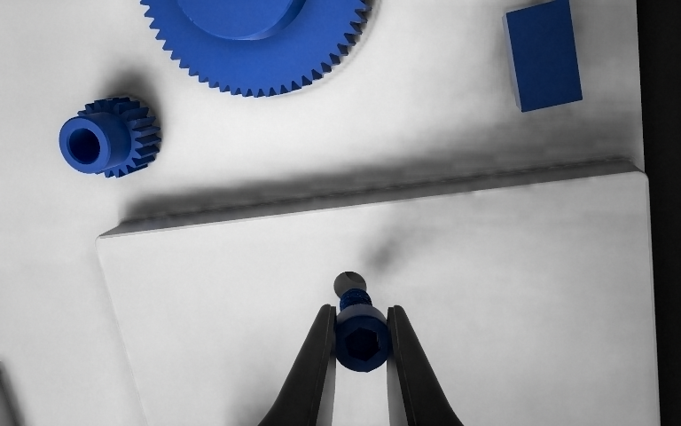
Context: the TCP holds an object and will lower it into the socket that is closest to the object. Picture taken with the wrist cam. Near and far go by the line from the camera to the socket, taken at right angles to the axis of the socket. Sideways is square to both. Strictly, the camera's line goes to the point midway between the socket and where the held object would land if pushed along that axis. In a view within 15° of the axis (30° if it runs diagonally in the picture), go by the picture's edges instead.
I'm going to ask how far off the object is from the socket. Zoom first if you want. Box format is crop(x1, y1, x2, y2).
crop(300, 230, 430, 360)
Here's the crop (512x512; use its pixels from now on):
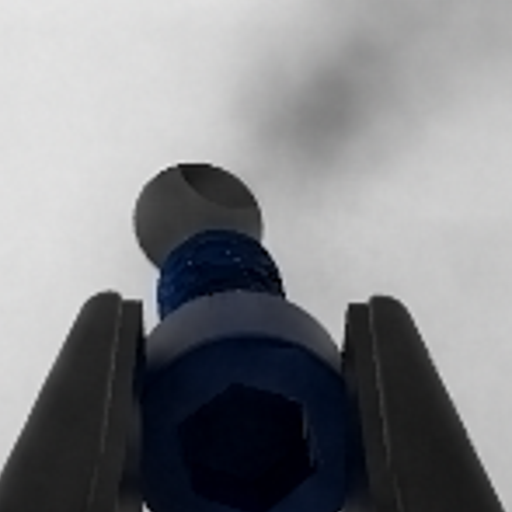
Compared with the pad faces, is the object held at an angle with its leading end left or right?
Left
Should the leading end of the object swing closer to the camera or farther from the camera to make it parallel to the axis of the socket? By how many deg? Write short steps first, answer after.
Leading end at (218, 287)
20 mm back along its center line: (237, 395)
If it were straight, that would be at (154, 432)
The difference has a component of 63.3 px closer to the camera
At about 15.49 px/mm, that's 63.3 / 15.49 = 4.1 mm
Its rear end leans asin(4.1 / 20) = 12° that way, so its leading end points farther from the camera
Final answer: Closer, 12°
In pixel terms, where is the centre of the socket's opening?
(198, 225)
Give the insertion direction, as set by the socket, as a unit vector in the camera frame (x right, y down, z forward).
[0.21, -0.27, 0.94]
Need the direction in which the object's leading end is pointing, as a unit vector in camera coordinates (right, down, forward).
[-0.03, -0.15, 0.99]
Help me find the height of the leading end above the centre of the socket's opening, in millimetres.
8.4 mm
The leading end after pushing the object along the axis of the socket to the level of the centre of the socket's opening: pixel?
(240, 236)
